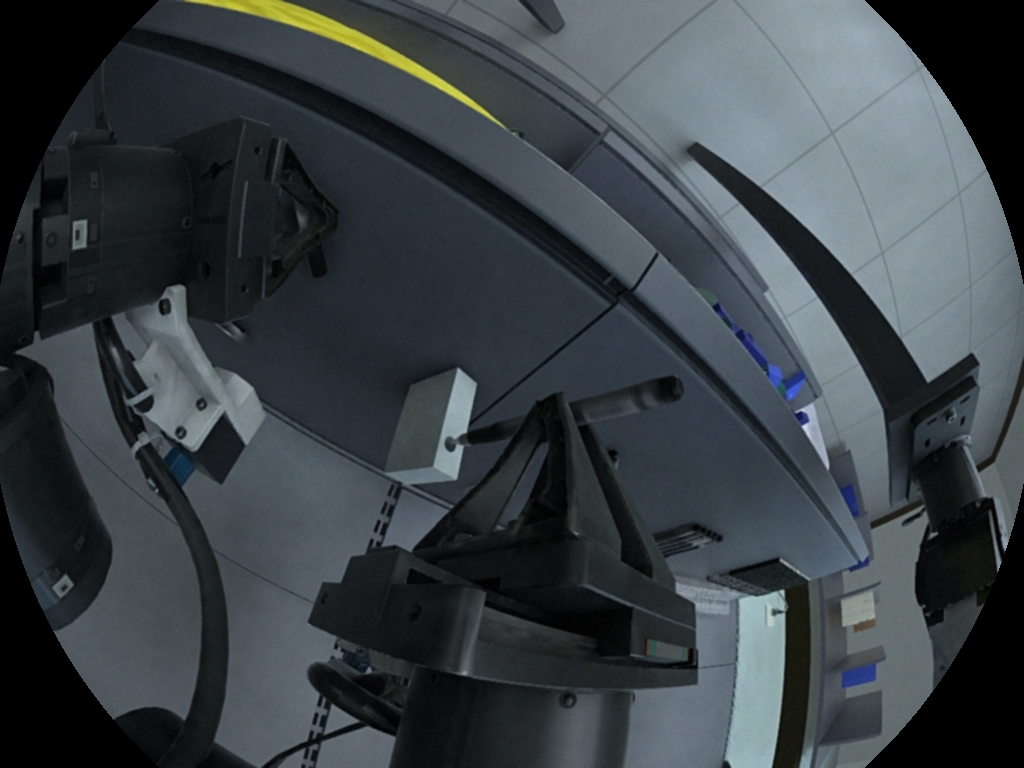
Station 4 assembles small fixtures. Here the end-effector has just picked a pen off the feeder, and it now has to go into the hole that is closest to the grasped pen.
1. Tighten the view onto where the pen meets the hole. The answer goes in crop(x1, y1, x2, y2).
crop(420, 390, 520, 490)
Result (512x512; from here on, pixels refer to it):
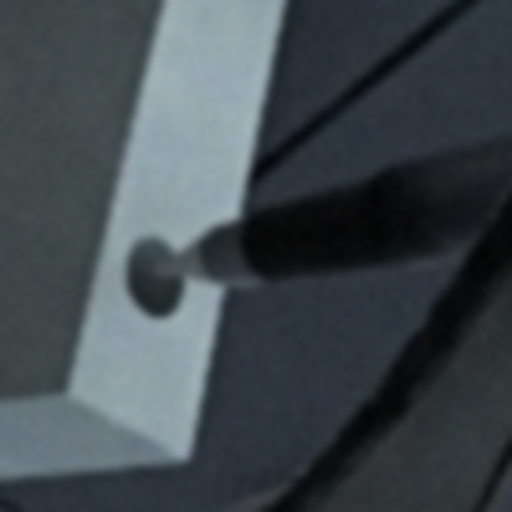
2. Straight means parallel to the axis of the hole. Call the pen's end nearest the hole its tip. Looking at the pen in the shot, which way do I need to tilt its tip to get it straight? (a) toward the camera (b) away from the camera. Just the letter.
a
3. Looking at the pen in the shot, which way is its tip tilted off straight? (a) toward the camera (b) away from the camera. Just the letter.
b
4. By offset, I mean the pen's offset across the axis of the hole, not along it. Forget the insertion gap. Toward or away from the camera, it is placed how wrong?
Too much toward the camera
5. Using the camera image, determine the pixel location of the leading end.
(155, 271)
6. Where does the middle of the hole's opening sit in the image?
(155, 277)
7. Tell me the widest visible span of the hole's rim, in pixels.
83 px
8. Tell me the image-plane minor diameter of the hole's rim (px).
57 px
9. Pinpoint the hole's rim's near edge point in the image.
(126, 283)
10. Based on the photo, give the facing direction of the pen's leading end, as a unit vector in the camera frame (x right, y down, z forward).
[-0.65, 0.24, 0.72]
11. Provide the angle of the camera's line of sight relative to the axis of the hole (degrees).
47 degrees
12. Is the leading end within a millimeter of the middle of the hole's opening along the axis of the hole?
no
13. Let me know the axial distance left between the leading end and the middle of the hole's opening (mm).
6.8 mm
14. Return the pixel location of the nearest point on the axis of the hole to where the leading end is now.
(196, 269)
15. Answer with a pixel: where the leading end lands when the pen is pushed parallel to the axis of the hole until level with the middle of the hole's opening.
(113, 279)
